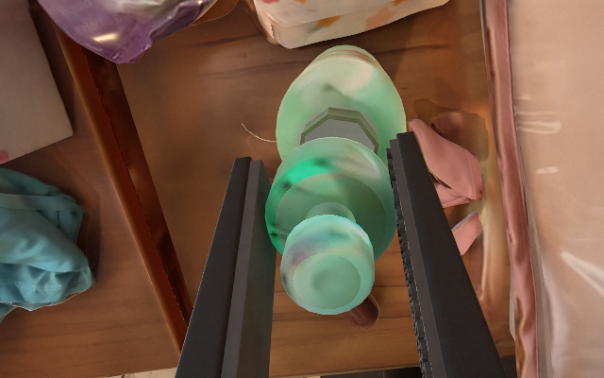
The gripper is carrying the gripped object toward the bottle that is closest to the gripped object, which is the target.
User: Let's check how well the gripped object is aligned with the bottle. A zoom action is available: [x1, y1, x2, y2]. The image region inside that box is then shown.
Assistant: [200, 90, 450, 340]
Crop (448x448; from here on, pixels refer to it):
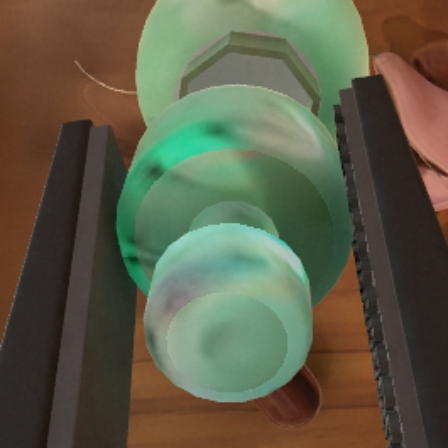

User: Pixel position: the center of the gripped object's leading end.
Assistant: (236, 185)

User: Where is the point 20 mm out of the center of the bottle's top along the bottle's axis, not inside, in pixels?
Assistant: (241, 148)

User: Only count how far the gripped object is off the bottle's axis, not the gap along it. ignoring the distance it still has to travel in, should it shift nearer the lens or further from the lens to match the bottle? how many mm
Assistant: nearer the lens, 3.3 mm

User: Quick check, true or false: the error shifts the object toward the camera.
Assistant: False

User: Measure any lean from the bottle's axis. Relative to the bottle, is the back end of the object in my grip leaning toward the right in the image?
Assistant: Yes

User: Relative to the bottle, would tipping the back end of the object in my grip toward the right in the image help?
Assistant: No

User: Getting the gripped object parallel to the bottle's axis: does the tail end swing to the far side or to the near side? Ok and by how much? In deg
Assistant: 5° to the near side

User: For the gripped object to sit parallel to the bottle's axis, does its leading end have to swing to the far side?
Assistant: Yes

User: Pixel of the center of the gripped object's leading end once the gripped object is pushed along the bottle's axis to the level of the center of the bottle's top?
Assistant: (243, 133)

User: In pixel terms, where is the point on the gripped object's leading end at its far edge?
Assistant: (224, 276)

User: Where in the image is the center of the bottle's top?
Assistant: (246, 116)

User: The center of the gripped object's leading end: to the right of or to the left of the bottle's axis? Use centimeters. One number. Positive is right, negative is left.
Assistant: -0.01

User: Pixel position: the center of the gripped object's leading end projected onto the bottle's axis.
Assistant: (239, 165)

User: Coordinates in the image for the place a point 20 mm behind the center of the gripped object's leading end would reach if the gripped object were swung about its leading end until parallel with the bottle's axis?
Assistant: (229, 235)

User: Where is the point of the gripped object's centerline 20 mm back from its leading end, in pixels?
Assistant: (232, 247)

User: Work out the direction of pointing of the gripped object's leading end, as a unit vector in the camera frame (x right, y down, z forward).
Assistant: [0.08, -0.42, 0.91]
